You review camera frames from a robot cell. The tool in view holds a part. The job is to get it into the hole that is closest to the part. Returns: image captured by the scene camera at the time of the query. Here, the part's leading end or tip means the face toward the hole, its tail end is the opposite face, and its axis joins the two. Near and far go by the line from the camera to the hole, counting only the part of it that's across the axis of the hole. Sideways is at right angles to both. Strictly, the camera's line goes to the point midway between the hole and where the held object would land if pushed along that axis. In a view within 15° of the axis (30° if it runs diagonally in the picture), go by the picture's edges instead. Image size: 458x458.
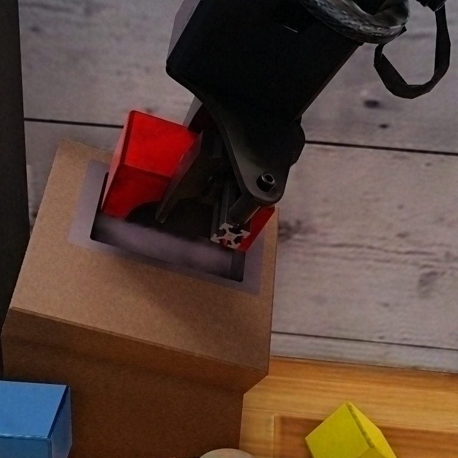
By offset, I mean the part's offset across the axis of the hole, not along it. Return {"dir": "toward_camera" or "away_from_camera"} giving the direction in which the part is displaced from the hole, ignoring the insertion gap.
{"dir": "away_from_camera"}

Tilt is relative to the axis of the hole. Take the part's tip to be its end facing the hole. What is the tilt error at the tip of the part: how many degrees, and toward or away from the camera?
3.0° toward the camera

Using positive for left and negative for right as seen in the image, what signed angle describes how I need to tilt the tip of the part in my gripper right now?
2.4°

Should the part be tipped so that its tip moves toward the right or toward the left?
Its tip should move toward the left.

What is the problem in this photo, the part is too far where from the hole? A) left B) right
A

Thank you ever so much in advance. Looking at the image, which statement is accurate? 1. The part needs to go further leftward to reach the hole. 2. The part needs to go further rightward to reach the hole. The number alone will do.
2
